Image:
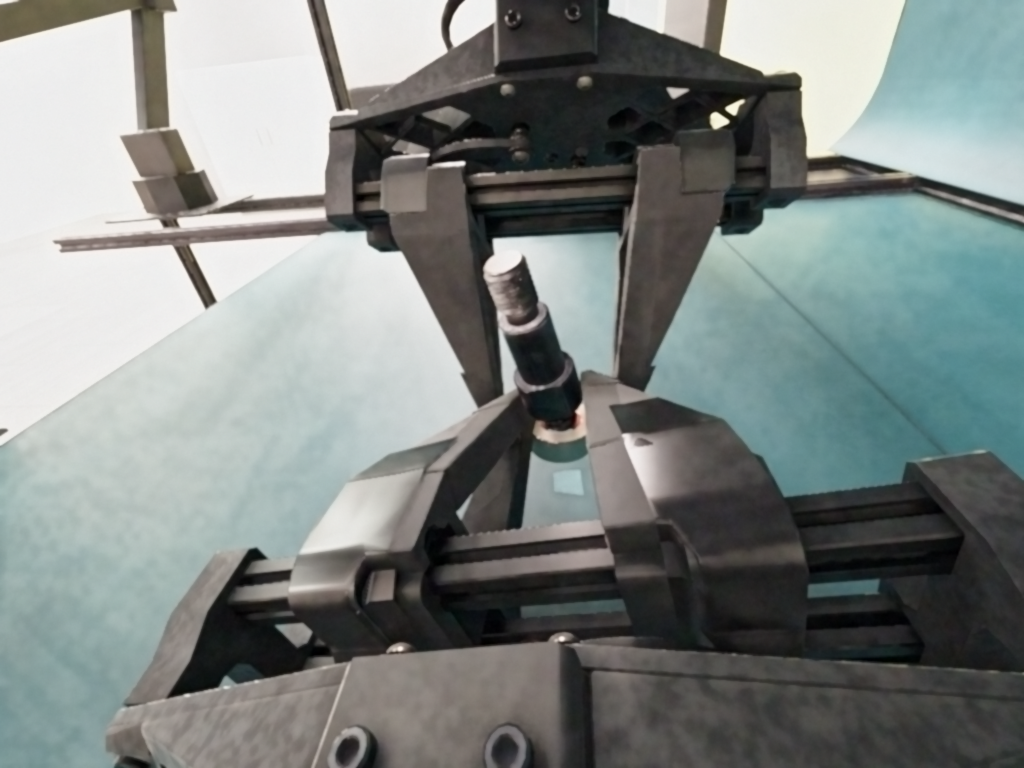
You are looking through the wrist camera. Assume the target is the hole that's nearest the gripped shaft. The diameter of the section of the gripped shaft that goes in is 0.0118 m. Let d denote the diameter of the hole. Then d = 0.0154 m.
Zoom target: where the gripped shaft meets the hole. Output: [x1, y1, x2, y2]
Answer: [430, 310, 620, 500]
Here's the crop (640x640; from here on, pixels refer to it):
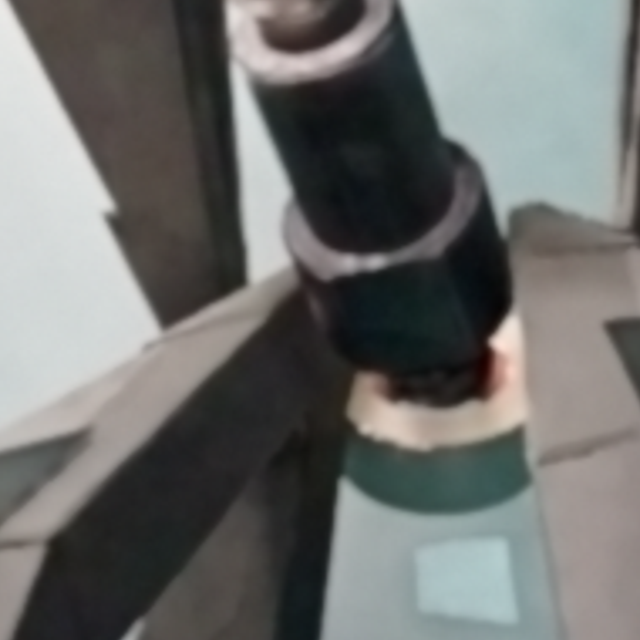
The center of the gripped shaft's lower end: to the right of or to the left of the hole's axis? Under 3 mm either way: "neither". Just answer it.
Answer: neither
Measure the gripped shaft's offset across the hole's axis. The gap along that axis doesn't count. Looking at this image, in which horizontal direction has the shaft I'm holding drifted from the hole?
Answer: To the right.
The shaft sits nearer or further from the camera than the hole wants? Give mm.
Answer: Nearer, 3.6 mm.
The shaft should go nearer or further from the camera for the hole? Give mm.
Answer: Further, 3.6 mm.
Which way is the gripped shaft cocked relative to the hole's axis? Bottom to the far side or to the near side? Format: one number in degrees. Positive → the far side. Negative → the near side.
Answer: 12
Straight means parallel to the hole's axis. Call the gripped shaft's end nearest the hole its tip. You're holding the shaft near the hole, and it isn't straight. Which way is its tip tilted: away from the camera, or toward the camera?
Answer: away
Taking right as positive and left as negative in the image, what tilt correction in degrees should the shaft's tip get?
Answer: -12°
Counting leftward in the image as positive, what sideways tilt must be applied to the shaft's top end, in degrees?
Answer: -12°
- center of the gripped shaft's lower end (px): (443, 373)
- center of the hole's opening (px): (437, 368)
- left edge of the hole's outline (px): (366, 370)
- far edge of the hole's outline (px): (436, 325)
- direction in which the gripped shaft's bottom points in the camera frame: [0.30, 0.67, 0.68]
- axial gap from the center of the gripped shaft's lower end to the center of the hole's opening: 2.3 mm
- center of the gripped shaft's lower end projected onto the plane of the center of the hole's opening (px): (444, 390)
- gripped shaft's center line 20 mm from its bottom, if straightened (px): (438, 215)
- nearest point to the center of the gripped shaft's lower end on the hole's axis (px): (437, 352)
